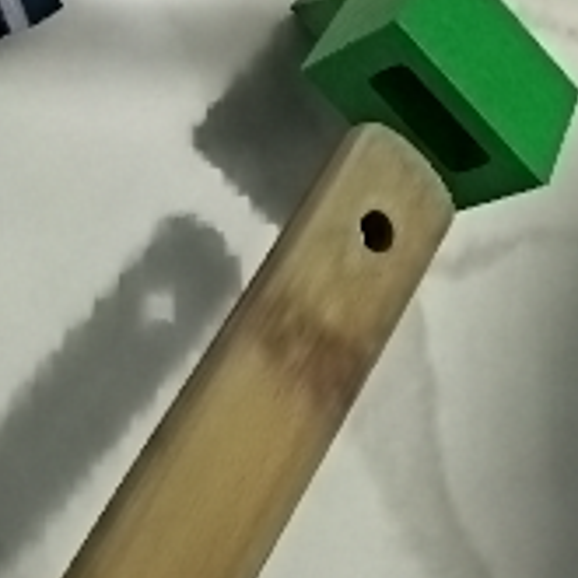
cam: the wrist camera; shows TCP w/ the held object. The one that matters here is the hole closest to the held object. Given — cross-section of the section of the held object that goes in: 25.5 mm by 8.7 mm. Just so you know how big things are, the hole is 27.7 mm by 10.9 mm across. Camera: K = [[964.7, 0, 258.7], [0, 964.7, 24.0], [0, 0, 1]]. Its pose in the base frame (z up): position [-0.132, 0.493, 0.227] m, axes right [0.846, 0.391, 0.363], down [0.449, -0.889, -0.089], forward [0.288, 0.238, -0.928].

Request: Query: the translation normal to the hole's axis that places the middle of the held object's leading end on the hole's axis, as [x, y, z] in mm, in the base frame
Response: [0.8, -0.3, -0.2]

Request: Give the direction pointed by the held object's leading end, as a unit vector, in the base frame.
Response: [0.32, 0.90, -0.30]

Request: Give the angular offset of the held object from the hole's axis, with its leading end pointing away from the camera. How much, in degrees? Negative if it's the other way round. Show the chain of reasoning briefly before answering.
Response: If it were straight, the held object would be seen about 50° from end-on
It's seen about 56° from end-on
Its rear end leans 56 - 50 = 6° away from the camera, so its leading end points towards the camera
Answer: -6

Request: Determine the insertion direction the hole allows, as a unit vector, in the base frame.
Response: [0.30, 0.87, -0.40]
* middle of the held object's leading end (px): (407, 155)
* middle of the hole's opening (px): (429, 120)
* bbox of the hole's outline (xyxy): [364, 60, 494, 175]
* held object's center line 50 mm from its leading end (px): (272, 382)
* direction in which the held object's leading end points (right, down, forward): [0.51, -0.63, 0.58]
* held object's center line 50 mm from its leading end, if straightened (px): (294, 381)
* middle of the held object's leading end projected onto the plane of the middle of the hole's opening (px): (426, 117)
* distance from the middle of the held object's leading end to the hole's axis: 0.9 mm
